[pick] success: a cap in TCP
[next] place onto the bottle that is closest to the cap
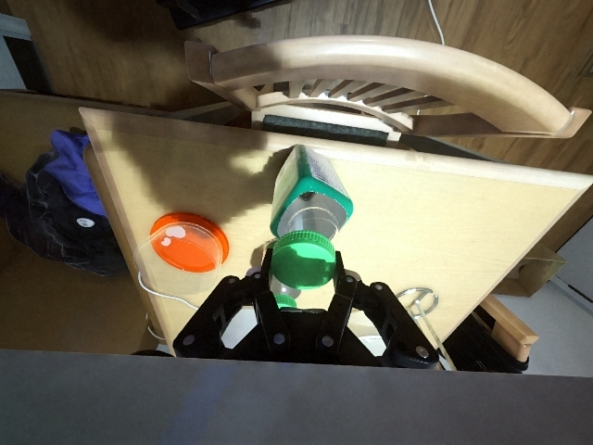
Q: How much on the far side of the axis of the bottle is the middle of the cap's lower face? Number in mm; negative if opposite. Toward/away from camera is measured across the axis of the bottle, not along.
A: 2

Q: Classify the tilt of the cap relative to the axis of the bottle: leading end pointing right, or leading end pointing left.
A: Right

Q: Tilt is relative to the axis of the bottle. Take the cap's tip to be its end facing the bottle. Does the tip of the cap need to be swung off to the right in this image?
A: No.

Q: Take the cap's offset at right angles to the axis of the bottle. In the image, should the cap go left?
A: No

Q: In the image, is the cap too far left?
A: Yes
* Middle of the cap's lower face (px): (303, 255)
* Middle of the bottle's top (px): (312, 230)
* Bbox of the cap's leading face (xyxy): [272, 230, 335, 276]
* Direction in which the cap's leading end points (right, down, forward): [0.06, -0.56, 0.83]
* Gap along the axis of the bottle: 36 mm
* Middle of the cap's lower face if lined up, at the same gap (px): (316, 252)
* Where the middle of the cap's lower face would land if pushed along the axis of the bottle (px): (302, 233)
